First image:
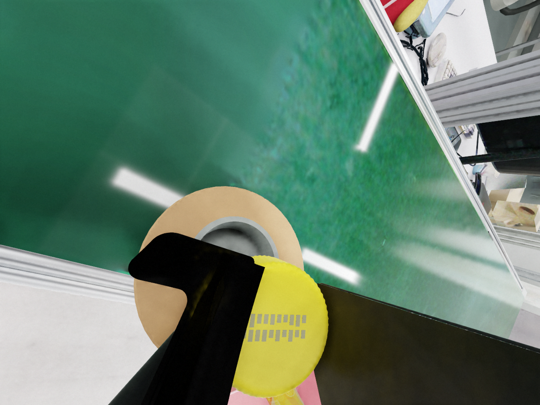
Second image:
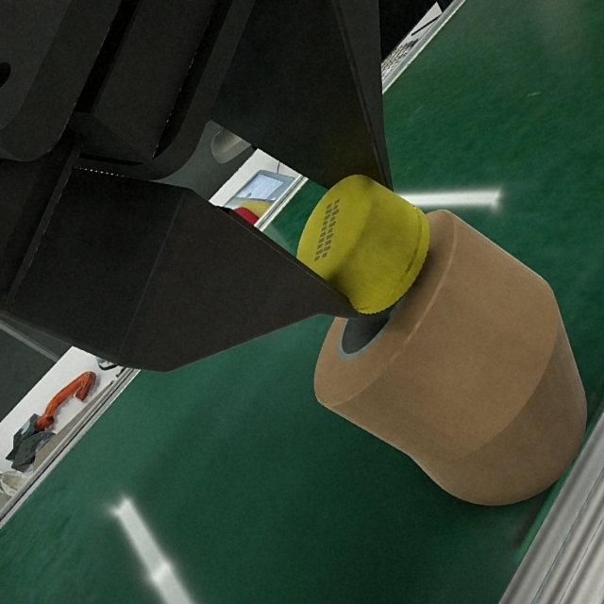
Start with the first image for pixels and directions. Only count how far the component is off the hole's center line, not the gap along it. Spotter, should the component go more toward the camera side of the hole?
Yes
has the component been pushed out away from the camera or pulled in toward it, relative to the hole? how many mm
pushed out away from the camera, 5.3 mm
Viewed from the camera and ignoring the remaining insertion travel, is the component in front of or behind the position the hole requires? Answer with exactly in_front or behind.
behind
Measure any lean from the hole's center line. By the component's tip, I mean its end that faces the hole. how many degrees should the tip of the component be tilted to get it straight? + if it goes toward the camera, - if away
+15.2°
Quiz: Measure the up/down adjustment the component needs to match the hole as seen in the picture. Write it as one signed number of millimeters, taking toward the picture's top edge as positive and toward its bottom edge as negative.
+13.4 mm
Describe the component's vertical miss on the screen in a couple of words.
Too far down
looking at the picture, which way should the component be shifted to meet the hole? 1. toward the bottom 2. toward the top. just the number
2
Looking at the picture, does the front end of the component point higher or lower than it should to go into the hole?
higher
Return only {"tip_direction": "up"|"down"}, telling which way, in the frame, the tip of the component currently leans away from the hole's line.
{"tip_direction": "up"}
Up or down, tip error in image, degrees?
Up 11.7°
